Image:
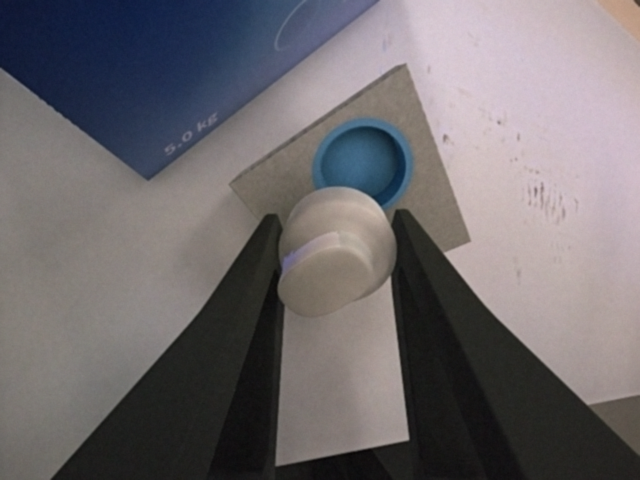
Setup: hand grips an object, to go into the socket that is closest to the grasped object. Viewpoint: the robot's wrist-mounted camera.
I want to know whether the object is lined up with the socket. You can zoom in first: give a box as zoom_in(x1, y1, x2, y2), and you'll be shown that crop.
zoom_in(170, 40, 460, 330)
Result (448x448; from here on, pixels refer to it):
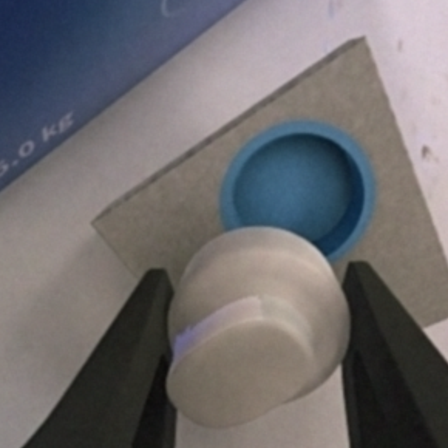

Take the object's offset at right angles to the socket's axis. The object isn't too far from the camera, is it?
Yes, it is.

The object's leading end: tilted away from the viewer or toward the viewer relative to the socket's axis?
Away
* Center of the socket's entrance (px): [296, 205]
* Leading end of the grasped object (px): [257, 303]
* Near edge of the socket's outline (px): [287, 134]
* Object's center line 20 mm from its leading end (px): [258, 356]
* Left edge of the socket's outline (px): [231, 218]
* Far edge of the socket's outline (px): [304, 264]
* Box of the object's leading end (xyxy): [178, 226, 337, 368]
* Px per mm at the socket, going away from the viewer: 3.6
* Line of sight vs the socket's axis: 18.1°
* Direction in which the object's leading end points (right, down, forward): [0.05, -0.45, 0.89]
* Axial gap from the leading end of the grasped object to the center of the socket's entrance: 33 mm
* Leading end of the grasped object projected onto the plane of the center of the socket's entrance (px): [255, 244]
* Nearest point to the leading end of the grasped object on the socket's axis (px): [313, 255]
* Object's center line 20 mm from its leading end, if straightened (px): [259, 365]
